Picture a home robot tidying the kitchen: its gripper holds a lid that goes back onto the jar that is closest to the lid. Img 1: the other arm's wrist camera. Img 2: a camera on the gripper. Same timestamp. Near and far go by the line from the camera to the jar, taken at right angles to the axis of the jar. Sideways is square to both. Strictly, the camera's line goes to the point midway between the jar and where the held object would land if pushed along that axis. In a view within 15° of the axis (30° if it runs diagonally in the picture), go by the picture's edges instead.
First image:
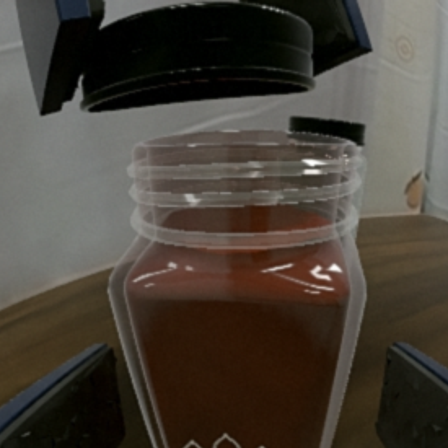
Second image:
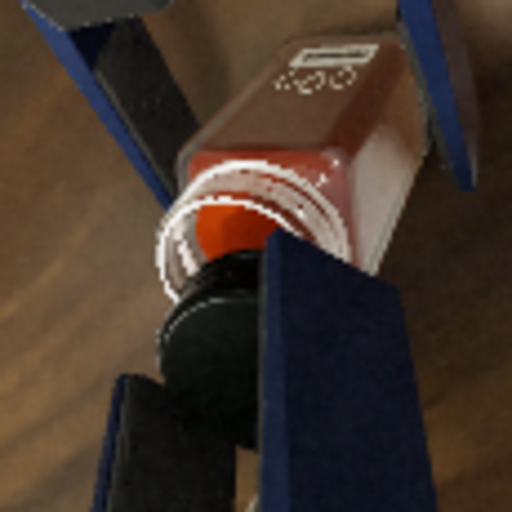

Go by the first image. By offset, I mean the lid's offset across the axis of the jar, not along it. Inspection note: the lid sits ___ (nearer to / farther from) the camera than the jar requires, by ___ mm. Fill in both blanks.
Farther from, 10.5 mm
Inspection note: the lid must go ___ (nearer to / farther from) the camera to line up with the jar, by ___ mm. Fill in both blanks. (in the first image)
Nearer to, 10.5 mm
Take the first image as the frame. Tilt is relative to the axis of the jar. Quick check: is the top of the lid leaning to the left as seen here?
Yes.
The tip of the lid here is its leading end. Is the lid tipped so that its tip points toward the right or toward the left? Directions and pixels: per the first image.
Its tip points toward the right.
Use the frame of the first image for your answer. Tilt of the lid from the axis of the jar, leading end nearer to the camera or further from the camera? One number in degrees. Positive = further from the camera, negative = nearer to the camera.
-2
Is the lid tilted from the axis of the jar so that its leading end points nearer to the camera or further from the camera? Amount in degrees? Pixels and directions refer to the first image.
Nearer, 2 degrees
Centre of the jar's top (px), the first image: x=245, y=134
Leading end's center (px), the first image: x=197, y=93
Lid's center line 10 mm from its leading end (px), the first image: x=195, y=45
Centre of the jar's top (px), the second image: x=238, y=275
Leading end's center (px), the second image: x=277, y=338
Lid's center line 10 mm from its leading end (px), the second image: x=262, y=371
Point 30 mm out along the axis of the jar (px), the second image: x=175, y=364
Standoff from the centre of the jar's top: 8.0 mm
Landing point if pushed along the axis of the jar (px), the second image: x=290, y=315
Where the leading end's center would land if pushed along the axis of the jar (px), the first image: x=198, y=133
